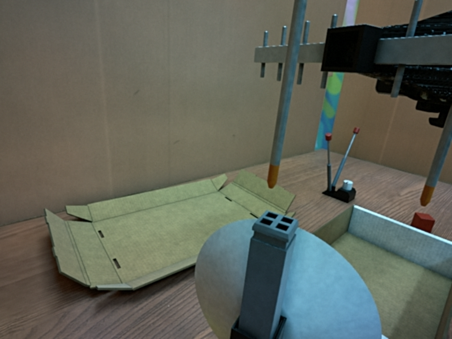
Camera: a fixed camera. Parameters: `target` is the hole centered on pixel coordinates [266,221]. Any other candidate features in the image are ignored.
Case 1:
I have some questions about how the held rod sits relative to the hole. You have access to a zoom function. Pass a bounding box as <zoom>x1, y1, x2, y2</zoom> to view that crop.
<zoom>190, 130, 310, 250</zoom>
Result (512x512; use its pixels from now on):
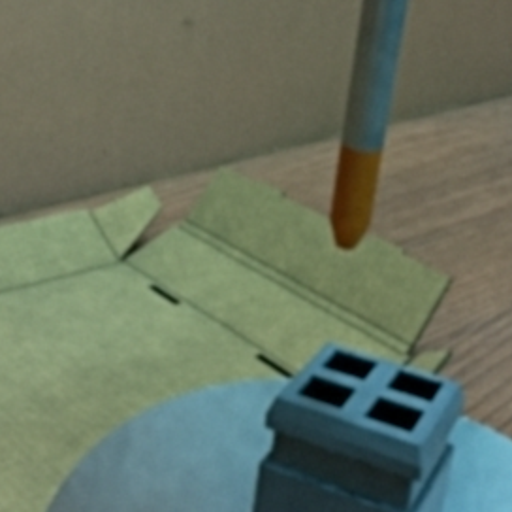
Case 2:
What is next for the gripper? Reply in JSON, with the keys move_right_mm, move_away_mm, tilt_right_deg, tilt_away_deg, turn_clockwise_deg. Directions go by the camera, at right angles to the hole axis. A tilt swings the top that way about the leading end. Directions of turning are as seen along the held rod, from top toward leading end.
{"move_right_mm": 0.2, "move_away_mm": -6.5, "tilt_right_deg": -1, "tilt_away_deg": 4, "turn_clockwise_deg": 0}
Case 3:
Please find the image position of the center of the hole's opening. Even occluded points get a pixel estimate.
[326, 392]
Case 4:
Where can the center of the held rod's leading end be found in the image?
[345, 246]
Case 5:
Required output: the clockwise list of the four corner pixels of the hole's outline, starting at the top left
[312, 374], [357, 389], [340, 410], [294, 395]
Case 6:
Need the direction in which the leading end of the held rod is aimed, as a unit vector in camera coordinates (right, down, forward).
[-0.07, 0.91, 0.40]
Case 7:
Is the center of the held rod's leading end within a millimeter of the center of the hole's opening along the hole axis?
no
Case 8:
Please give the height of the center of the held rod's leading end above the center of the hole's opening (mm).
17.0 mm
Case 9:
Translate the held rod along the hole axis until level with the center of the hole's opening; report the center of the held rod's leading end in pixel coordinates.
[328, 366]
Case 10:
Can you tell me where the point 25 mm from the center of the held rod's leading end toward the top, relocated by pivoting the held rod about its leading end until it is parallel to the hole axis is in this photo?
[373, 52]
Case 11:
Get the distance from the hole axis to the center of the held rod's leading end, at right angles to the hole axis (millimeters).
6.5 mm
